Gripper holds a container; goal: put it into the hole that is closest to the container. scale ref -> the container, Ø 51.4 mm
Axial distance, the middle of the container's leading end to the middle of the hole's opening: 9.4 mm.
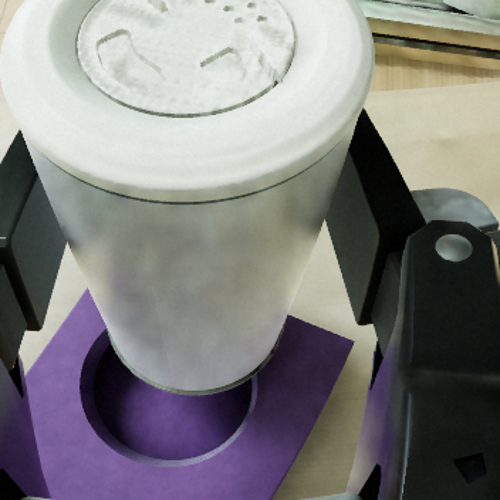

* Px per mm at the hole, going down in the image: 3.1
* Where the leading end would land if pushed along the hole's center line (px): (196, 317)
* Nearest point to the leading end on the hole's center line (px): (165, 384)
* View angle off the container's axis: 19.4°
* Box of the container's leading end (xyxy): [107, 238, 284, 395]
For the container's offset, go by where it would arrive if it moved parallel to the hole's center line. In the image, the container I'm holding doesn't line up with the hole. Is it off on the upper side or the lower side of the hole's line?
upper
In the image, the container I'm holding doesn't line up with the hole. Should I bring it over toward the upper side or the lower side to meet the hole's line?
lower
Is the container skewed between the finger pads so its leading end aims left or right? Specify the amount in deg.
1.2° left
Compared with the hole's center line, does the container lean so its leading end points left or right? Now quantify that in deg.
1.1° left
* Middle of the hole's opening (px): (167, 385)
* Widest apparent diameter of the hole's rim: 178 px
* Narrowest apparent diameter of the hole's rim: 161 px
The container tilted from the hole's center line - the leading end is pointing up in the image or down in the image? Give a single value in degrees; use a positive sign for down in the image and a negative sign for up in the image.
9.7
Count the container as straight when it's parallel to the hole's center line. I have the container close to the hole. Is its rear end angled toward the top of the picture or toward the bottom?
Top
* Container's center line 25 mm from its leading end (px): (194, 281)
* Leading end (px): (195, 312)
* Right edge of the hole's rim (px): (257, 382)
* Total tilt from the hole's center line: 9.7°
